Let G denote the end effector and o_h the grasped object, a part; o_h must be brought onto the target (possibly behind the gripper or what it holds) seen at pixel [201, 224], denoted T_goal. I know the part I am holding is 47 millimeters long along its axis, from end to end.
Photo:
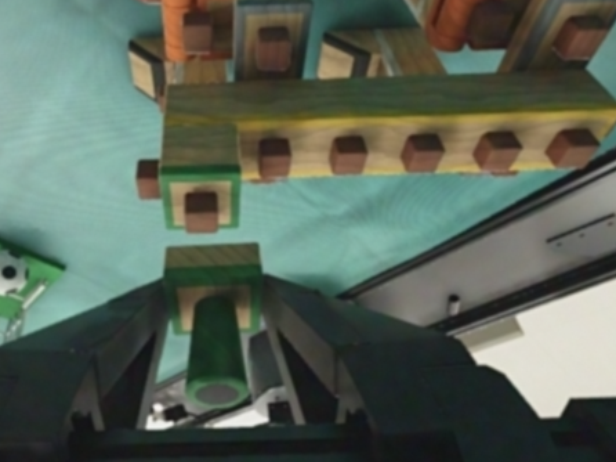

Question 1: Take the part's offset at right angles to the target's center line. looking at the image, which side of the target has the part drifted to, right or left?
right
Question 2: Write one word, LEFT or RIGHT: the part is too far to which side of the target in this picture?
RIGHT
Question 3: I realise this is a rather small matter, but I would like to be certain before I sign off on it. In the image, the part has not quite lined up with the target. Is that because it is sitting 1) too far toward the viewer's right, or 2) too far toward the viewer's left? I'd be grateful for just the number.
1
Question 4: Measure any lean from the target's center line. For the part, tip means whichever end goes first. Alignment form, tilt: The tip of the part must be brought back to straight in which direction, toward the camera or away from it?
The tip must be brought back 4° toward the camera.
